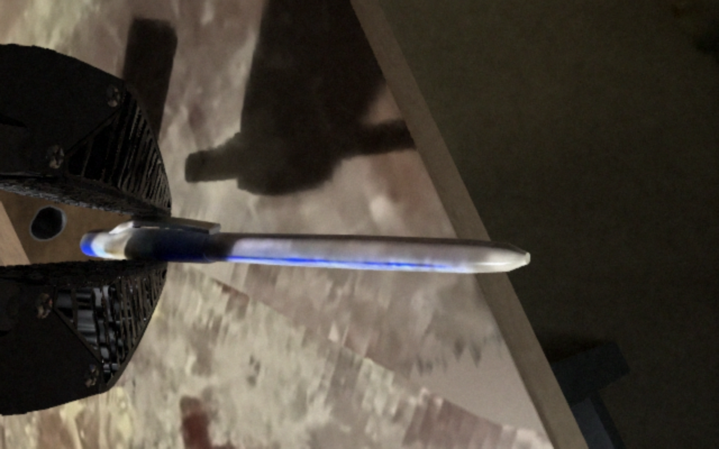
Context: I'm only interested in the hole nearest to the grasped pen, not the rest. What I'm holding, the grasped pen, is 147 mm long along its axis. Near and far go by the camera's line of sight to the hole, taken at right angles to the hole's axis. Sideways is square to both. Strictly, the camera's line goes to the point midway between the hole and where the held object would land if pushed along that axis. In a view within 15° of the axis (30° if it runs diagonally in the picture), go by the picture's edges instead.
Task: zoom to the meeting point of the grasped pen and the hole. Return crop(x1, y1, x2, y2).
crop(40, 170, 220, 350)
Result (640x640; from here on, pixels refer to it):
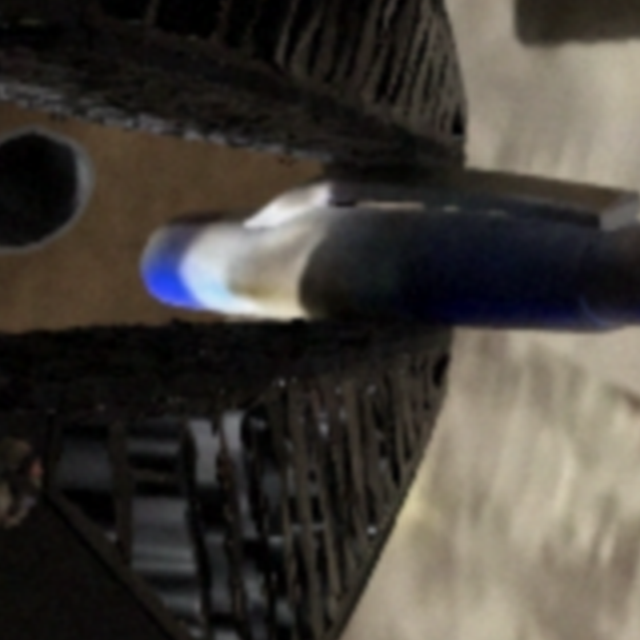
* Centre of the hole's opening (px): [28, 193]
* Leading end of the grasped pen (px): [178, 257]
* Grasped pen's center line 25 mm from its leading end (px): [345, 264]
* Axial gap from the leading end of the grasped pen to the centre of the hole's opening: 1.90 cm
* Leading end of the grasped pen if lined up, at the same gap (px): [149, 254]
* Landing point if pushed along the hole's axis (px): [56, 197]
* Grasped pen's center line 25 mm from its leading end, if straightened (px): [356, 345]

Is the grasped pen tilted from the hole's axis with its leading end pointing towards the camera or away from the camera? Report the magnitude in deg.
10.5° away

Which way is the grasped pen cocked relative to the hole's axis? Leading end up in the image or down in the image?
Down

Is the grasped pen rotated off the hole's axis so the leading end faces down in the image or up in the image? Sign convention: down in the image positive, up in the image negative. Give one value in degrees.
12.6

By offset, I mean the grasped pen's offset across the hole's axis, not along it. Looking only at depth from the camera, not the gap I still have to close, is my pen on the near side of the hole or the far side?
It's on the far side.

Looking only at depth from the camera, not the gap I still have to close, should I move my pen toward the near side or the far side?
Toward the near side.
